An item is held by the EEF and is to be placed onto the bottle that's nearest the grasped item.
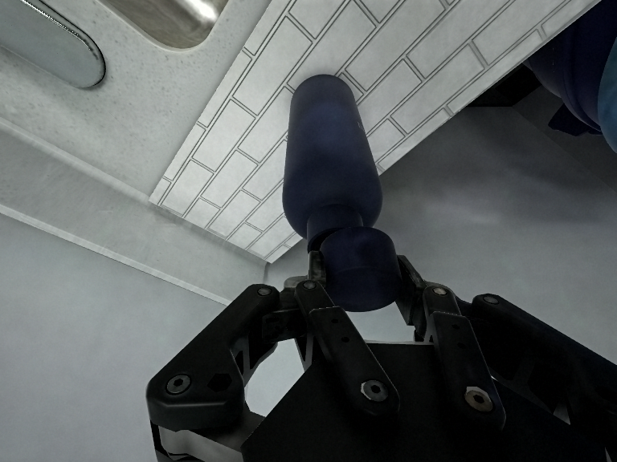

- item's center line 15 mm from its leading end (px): [358, 272]
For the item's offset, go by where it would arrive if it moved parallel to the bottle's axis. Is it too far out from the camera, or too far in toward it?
Too far in toward the camera, 5.6 mm.
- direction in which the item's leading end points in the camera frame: [0.02, -0.72, 0.69]
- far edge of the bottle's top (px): [340, 267]
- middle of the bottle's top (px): [337, 249]
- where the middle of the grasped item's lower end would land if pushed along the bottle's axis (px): [354, 240]
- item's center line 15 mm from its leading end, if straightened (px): [359, 272]
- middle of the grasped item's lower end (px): [356, 251]
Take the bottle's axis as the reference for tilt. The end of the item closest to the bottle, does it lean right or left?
It leans right.
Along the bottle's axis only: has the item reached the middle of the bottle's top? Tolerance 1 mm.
no
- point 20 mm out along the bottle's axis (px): [339, 275]
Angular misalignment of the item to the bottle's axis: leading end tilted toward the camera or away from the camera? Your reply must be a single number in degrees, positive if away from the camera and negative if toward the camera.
-1
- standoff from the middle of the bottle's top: 8.5 mm
